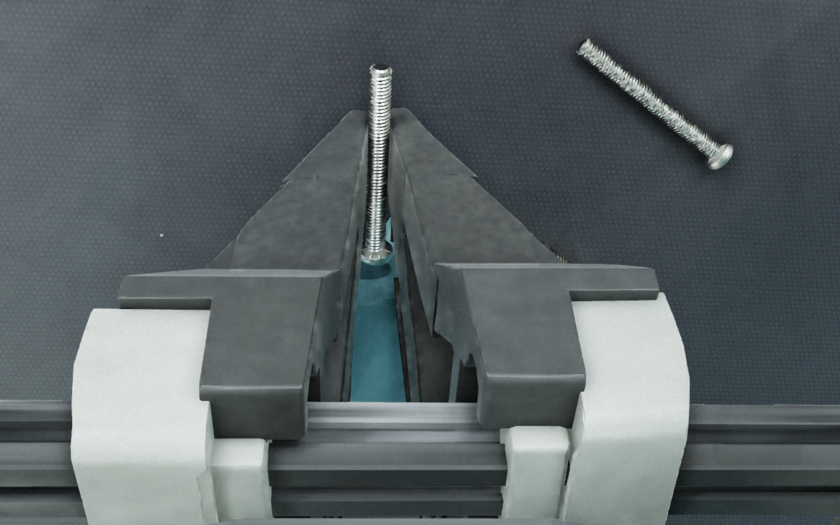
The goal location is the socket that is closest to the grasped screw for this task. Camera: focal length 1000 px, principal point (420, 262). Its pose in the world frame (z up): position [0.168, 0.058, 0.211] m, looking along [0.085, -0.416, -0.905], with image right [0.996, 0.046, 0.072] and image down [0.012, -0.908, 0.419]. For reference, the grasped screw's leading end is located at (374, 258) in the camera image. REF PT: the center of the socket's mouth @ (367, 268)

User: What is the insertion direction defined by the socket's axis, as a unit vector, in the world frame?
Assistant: [0.00, -1.00, 0.00]
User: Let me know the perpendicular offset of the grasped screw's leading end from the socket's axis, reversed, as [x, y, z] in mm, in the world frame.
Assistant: [-1.5, 0.0, -0.4]
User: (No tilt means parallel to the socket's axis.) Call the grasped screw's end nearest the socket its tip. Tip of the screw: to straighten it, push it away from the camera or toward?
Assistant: Toward
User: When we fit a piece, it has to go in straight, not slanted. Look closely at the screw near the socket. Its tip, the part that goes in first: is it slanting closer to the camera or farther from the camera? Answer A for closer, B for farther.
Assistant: B
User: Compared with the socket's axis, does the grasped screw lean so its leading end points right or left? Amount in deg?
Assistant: 0°
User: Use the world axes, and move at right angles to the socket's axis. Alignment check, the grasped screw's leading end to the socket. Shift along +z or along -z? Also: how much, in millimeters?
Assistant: 0 mm
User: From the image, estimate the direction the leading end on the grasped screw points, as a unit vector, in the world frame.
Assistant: [0.01, -0.97, -0.25]
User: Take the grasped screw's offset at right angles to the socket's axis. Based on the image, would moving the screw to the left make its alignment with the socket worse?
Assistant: No
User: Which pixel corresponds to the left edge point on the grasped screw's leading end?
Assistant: (357, 258)
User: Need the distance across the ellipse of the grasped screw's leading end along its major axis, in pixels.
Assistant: 35 px
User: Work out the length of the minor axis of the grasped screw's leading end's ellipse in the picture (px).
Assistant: 22 px
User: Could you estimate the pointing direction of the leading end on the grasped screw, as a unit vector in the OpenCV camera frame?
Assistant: [-0.05, 0.78, 0.63]
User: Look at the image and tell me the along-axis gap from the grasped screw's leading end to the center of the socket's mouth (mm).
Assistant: 2 mm
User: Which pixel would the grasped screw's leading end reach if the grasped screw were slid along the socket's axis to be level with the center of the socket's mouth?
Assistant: (374, 269)
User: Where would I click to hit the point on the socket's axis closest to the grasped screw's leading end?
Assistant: (367, 258)
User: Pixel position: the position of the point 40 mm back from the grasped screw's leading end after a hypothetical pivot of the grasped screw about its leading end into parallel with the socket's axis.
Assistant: (380, 60)
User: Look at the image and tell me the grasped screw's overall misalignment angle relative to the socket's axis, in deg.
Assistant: 14°
